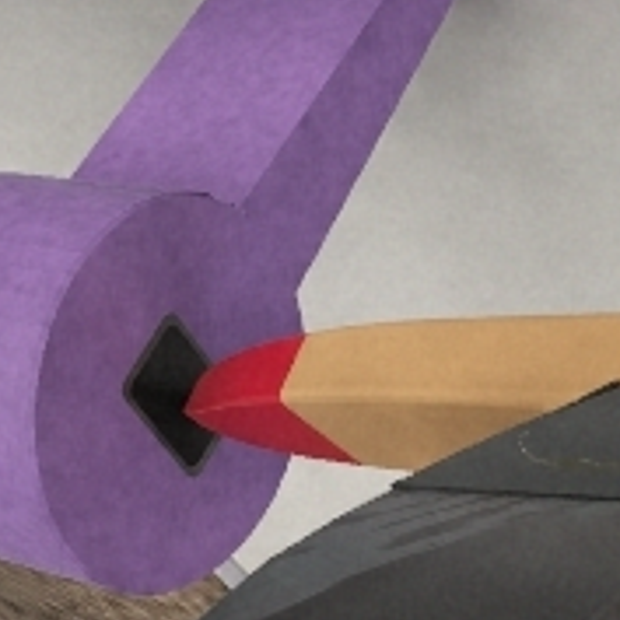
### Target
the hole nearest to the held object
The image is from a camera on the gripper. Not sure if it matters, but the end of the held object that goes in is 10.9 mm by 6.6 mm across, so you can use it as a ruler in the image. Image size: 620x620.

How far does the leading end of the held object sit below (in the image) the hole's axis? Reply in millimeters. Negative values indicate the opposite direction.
0.1

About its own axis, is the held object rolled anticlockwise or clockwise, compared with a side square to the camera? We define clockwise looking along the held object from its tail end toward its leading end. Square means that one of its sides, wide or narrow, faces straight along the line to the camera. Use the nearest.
clockwise

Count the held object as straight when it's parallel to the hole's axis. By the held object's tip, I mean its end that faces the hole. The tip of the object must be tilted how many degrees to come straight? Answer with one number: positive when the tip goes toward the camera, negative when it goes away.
+16°

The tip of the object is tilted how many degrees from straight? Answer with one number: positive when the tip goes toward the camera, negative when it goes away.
-16°

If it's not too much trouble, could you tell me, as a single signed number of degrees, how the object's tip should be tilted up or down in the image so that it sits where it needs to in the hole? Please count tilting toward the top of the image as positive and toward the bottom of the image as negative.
+6°

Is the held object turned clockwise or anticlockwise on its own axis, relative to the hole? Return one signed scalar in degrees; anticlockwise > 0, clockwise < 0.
6

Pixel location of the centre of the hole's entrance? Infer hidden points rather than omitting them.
(182, 397)

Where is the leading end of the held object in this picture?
(202, 402)

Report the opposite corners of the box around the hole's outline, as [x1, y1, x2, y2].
[126, 319, 234, 472]

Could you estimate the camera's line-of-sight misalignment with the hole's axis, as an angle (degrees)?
49 degrees

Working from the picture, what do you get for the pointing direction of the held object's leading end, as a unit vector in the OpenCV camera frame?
[-0.66, -0.02, 0.75]

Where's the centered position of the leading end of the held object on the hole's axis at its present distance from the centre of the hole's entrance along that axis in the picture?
(203, 401)

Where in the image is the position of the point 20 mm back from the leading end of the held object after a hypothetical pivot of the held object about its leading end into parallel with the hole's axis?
(382, 436)

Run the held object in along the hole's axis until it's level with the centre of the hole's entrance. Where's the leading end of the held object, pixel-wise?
(182, 398)
